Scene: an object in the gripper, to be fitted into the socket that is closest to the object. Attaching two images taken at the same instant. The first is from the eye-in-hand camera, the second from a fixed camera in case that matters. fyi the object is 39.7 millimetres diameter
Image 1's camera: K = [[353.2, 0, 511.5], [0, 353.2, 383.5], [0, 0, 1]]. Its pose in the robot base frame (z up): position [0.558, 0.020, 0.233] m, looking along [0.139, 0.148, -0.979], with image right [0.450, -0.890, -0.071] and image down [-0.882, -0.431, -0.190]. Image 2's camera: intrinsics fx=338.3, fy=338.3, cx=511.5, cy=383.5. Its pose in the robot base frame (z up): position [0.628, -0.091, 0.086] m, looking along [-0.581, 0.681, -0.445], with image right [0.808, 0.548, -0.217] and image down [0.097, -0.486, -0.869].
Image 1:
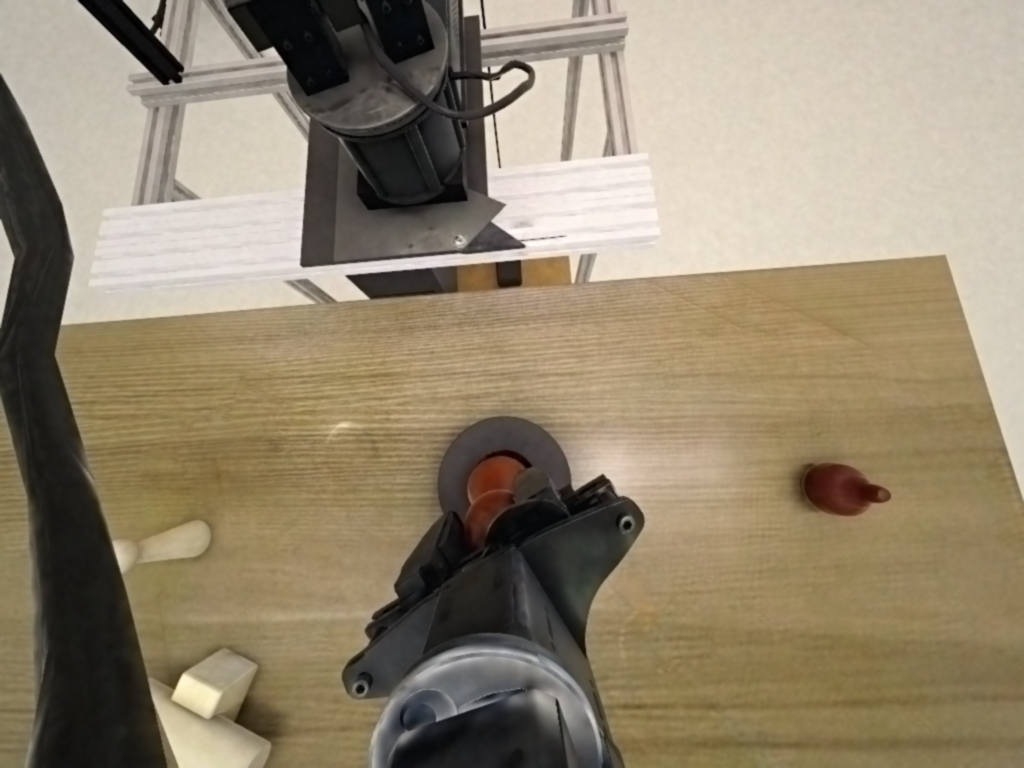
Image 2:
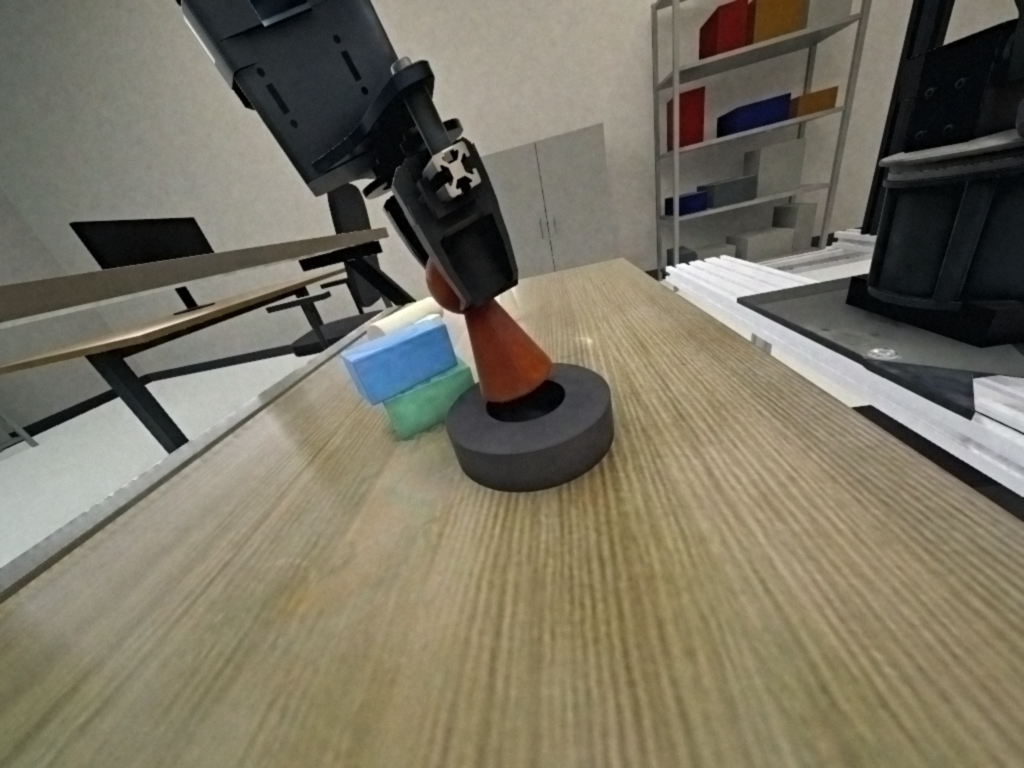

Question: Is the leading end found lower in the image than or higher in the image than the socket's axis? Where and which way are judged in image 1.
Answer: Lower
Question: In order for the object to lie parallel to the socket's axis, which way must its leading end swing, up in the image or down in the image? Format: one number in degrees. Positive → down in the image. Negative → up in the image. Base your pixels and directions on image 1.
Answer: 12
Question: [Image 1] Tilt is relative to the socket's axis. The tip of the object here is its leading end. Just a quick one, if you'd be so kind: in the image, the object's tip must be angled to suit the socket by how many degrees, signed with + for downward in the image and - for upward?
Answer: +12°
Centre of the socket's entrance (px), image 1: [503, 483]
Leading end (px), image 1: [500, 488]
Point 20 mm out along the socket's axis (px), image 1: [500, 486]
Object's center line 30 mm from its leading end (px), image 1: [500, 505]
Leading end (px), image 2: [516, 378]
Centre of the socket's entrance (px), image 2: [525, 398]
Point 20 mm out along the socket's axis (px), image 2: [517, 364]
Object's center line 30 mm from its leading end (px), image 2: [490, 328]
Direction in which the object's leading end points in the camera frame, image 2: [0.42, 0.77, 0.47]
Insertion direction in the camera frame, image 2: [0.22, 0.87, 0.45]
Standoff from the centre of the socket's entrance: 12 mm
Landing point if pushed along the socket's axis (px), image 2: [521, 398]
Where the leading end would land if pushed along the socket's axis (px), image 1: [502, 486]
